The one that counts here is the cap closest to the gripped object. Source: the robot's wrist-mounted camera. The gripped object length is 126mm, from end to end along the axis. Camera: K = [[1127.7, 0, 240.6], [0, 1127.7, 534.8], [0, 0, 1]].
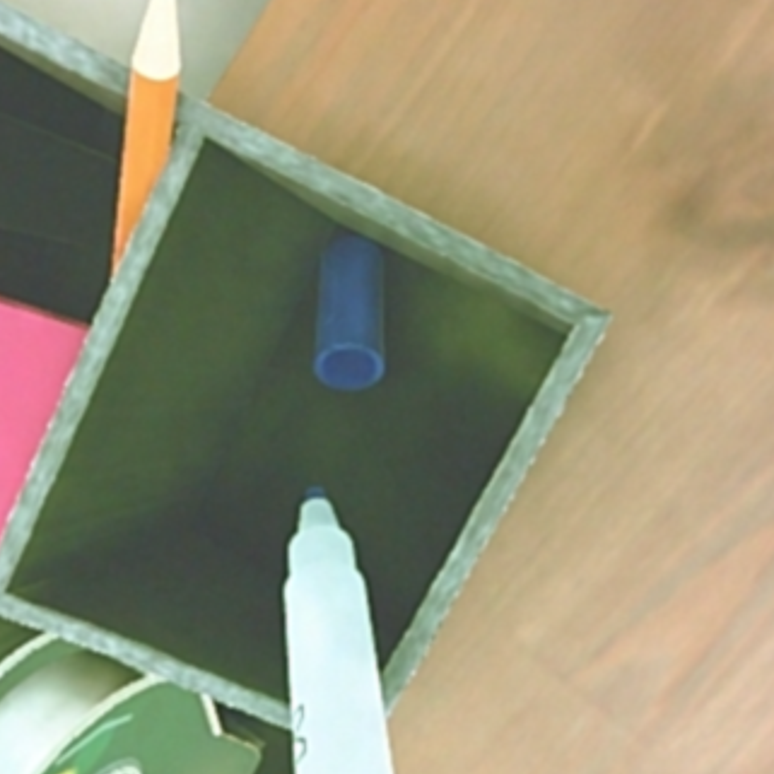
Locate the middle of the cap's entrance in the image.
(348, 368)
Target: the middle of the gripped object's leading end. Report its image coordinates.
(314, 492)
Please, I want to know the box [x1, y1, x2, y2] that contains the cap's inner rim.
[320, 349, 377, 386]
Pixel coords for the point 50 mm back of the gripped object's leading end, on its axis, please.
(332, 673)
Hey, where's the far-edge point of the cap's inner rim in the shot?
(347, 386)
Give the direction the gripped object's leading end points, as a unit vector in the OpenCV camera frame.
[-0.01, -0.64, 0.77]
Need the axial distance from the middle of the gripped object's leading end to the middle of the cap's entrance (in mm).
33 mm
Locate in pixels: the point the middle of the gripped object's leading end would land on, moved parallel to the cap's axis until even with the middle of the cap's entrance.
(320, 368)
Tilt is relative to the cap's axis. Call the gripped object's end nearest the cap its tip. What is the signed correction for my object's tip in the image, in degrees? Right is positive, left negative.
6°
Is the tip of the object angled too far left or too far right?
Too far left
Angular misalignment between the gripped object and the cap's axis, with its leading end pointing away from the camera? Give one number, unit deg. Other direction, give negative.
18
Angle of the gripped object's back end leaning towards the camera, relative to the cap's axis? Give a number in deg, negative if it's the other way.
18
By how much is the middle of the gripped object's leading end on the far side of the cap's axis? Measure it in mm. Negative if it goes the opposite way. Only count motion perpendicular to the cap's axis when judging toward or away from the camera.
0
